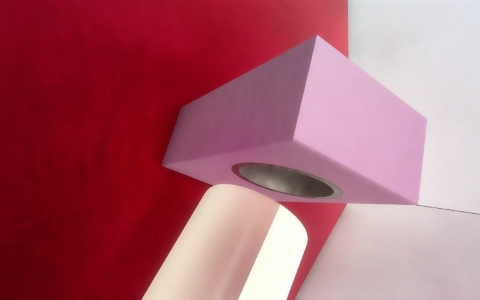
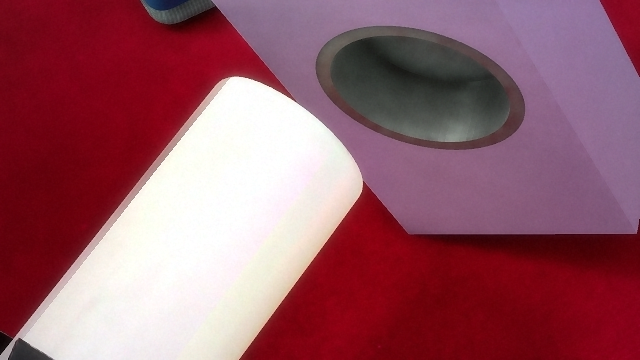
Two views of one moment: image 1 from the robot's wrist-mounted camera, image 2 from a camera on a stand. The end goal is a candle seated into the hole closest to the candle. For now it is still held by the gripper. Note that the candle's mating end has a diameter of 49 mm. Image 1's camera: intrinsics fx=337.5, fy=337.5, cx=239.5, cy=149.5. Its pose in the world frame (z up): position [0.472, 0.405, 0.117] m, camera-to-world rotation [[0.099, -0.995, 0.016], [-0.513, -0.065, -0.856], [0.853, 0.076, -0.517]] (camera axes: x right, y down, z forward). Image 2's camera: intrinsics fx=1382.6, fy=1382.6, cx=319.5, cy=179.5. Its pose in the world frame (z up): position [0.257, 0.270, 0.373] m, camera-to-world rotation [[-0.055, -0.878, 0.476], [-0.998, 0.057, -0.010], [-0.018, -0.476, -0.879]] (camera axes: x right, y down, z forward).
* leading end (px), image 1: (255, 216)
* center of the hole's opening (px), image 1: (285, 182)
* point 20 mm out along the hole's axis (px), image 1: (276, 219)
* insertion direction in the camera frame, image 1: [0.26, -0.92, 0.29]
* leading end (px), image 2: (291, 136)
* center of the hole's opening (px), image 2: (419, 91)
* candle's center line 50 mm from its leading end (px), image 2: (180, 279)
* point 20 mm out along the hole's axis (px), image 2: (402, 152)
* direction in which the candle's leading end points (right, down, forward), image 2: [0.56, -0.75, 0.34]
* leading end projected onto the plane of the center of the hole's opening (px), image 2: (315, 62)
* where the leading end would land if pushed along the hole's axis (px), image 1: (268, 163)
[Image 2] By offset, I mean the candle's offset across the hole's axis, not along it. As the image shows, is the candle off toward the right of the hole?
No
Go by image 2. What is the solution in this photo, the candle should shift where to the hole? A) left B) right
B
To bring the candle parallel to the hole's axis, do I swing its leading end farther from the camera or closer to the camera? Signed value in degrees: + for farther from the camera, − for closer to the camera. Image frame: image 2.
6
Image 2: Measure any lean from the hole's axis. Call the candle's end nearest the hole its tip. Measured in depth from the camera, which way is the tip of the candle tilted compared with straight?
Toward the camera
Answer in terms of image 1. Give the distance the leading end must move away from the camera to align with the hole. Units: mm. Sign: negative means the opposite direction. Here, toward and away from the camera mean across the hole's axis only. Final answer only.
28.3
